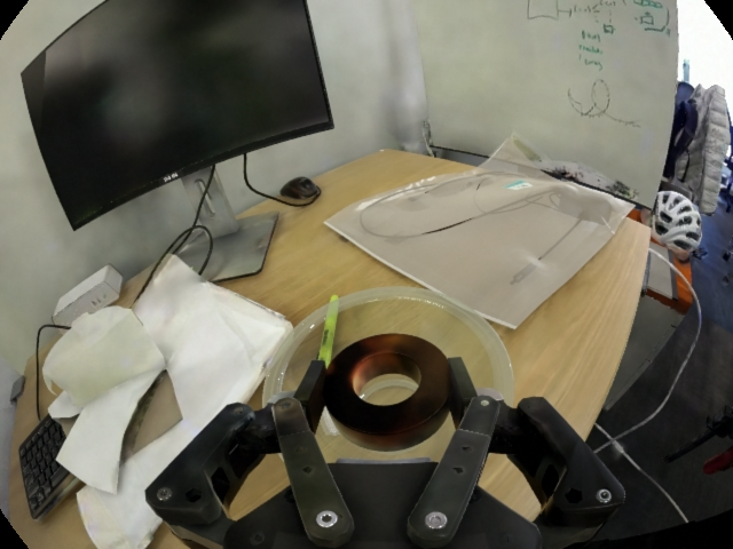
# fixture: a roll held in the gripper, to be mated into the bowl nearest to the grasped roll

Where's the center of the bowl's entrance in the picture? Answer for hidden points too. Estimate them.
x=386, y=374

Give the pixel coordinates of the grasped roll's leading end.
x=389, y=398

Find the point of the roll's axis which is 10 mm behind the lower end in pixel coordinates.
x=387, y=387

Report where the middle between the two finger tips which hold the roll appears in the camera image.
x=386, y=371

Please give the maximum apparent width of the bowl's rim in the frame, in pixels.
223 px

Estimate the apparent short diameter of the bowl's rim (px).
188 px

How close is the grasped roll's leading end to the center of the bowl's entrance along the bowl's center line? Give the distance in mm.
29 mm

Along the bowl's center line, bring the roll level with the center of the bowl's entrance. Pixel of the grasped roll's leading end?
x=394, y=418

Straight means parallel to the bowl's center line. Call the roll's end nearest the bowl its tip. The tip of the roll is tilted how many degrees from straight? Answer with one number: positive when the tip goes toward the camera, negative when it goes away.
+9.1°

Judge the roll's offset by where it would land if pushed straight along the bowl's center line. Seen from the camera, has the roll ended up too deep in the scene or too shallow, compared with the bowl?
Too shallow

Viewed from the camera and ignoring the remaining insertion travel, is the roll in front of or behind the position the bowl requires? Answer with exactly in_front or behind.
in_front
